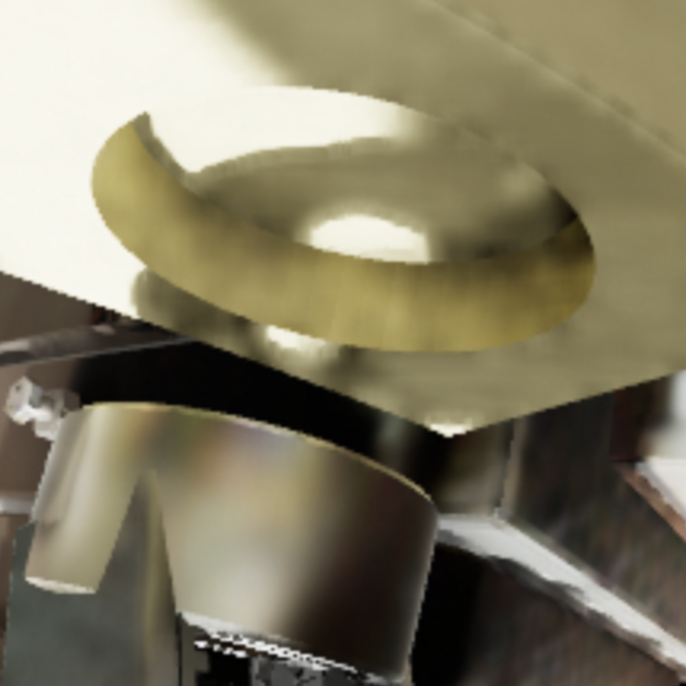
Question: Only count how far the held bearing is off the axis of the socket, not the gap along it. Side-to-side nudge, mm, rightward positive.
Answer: 4.4 mm
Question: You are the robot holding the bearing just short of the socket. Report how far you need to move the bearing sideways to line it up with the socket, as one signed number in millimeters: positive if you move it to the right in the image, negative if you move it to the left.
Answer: +4.4 mm
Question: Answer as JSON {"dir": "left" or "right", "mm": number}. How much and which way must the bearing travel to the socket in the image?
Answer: {"dir": "right", "mm": 4.4}
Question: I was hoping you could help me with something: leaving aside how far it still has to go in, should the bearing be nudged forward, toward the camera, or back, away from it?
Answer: forward
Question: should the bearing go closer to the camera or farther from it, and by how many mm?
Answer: closer to the camera, 28.5 mm
